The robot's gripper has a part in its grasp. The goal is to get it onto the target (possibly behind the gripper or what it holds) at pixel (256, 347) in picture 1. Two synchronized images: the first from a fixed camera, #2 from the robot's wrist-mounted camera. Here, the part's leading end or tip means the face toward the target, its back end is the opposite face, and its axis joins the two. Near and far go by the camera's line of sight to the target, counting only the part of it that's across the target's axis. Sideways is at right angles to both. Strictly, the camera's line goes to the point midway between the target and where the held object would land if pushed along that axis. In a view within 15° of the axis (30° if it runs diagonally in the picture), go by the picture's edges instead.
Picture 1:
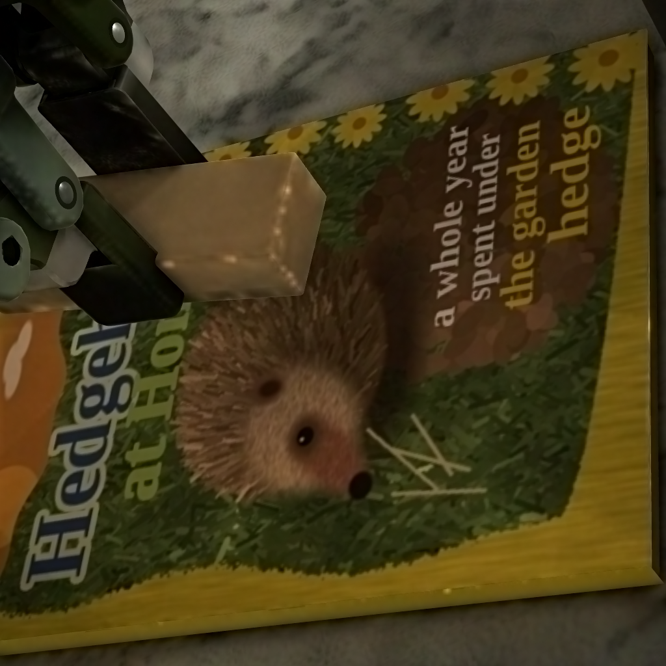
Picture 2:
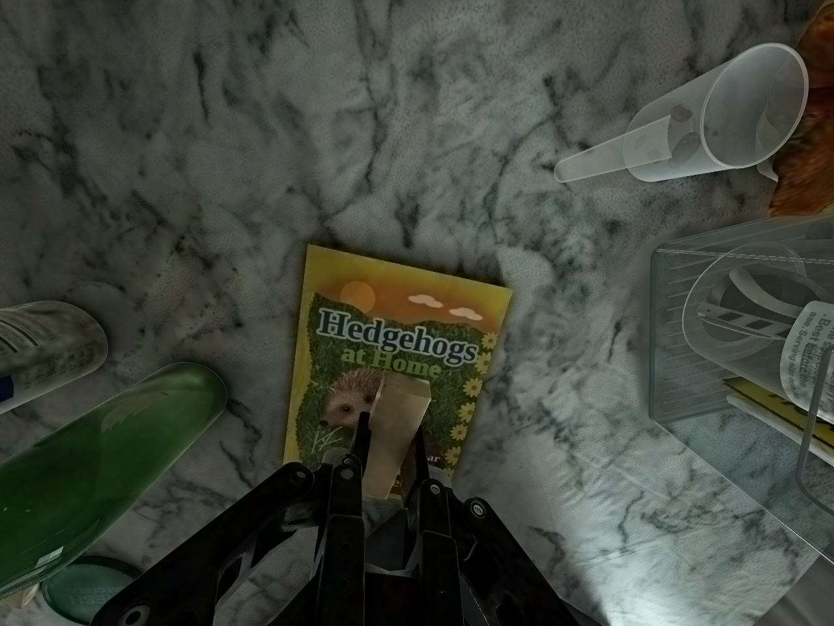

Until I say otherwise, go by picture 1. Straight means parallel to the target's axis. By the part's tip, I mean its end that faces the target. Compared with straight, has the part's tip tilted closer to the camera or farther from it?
Farther from the camera.
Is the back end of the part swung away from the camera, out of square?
No
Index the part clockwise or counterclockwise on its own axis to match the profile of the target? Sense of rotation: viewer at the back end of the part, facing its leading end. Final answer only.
Counterclockwise
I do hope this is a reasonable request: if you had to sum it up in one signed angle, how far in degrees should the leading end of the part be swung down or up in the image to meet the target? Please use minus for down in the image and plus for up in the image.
+3.3°
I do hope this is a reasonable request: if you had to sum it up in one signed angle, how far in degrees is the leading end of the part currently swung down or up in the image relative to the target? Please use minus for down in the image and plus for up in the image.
-3.3°
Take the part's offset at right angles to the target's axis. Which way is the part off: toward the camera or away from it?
Away from the camera, 3 mm.
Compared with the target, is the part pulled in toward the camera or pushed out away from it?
Pushed out
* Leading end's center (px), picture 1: [160, 258]
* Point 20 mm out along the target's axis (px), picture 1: [210, 301]
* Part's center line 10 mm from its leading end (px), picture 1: [136, 231]
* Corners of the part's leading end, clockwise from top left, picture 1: [36, 225], [330, 195], [304, 297], [1, 317]
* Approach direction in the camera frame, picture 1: [0.47, 0.51, 0.72]
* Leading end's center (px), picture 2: [386, 427]
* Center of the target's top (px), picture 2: [386, 396]
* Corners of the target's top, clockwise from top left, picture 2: [307, 243], [514, 288], [443, 505], [279, 485]
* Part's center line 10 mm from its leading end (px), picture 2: [385, 440]
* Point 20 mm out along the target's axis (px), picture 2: [384, 414]
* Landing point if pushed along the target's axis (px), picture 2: [389, 392]
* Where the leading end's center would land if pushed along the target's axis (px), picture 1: [246, 343]
